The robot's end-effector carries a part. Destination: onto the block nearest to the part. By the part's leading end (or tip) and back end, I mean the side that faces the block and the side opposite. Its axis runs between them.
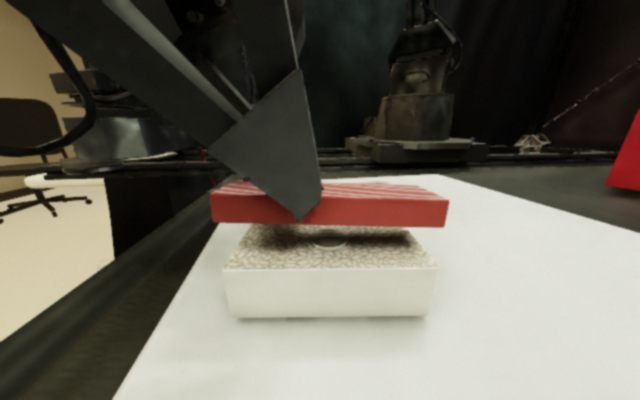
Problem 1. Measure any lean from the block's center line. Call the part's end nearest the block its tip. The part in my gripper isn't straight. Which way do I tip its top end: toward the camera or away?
Toward the camera.

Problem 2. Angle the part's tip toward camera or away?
away

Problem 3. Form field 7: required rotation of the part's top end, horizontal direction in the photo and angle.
Left, 2°

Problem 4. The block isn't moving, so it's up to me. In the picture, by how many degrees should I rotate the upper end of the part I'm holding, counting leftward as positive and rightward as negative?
2°

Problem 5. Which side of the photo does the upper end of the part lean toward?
The right.
